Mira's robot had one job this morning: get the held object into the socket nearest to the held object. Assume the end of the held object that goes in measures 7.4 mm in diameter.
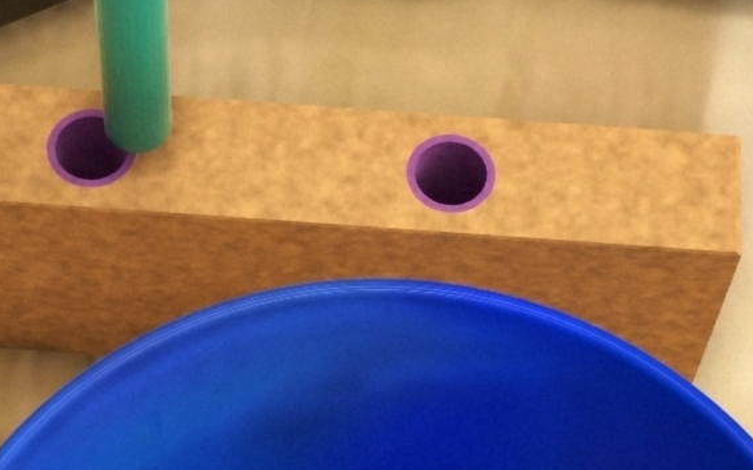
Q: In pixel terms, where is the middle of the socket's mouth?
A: (91, 147)
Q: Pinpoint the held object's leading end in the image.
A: (138, 130)
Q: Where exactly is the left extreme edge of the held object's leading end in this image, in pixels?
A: (105, 132)
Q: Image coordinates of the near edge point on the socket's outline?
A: (93, 180)
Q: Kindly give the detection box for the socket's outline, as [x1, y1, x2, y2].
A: [54, 116, 128, 180]
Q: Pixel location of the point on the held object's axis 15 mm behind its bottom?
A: (134, 62)
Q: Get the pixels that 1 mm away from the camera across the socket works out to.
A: 7.9
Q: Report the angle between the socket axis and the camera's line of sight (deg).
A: 29
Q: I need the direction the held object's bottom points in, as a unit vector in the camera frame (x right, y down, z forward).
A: [-0.04, 0.41, 0.91]
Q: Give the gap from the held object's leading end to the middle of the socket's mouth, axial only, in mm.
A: 2.7
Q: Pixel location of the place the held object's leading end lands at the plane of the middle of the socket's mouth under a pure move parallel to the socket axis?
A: (139, 142)
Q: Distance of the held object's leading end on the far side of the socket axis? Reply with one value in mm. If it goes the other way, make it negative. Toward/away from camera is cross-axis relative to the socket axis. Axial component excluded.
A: 0.3
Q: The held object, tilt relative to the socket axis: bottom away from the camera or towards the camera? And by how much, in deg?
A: 0°
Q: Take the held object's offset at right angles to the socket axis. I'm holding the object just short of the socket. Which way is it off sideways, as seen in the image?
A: Right.
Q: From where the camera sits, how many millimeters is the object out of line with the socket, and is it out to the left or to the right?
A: 5.3 mm, to the right
